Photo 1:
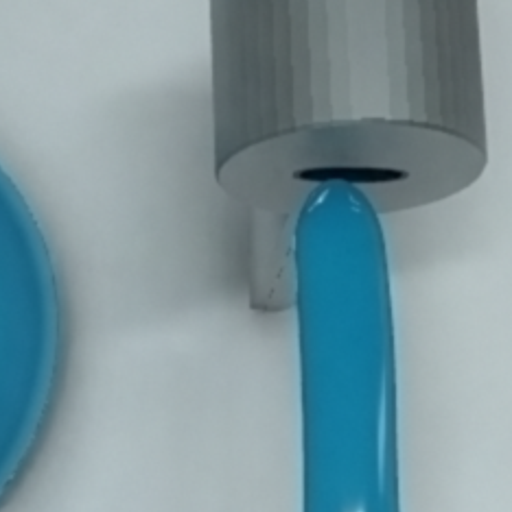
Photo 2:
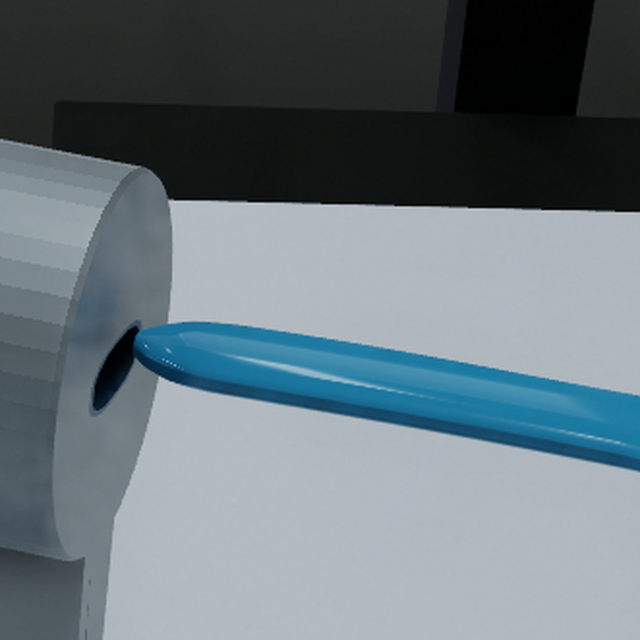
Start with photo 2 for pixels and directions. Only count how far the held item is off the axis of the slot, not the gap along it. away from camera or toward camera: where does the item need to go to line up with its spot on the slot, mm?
away from camera, 4 mm

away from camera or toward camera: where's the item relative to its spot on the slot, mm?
toward camera, 4 mm

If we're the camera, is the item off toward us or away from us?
toward us

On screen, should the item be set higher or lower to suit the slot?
lower
